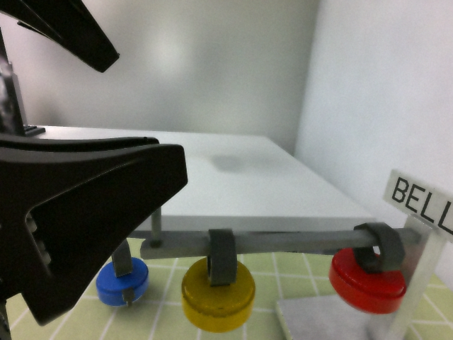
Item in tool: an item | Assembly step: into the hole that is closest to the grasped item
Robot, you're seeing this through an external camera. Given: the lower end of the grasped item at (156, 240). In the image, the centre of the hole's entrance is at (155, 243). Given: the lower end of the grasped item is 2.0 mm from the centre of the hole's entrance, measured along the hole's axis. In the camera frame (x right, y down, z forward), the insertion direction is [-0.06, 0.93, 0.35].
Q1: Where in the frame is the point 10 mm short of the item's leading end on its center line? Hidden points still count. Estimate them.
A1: (156, 224)
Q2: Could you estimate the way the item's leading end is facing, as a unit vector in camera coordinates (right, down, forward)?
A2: [-0.06, 0.96, 0.27]
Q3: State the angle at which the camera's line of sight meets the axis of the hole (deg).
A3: 53
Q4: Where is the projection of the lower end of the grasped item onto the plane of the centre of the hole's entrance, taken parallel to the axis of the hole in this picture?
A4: (156, 243)
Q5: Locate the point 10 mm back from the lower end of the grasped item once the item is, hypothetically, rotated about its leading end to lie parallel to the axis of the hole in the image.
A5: (155, 224)
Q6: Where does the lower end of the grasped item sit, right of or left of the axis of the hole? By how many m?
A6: 0.0006 m right
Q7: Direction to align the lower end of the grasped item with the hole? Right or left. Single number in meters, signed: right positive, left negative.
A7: -0.0006
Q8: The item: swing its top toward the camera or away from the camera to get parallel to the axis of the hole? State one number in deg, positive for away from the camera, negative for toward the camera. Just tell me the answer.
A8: -5
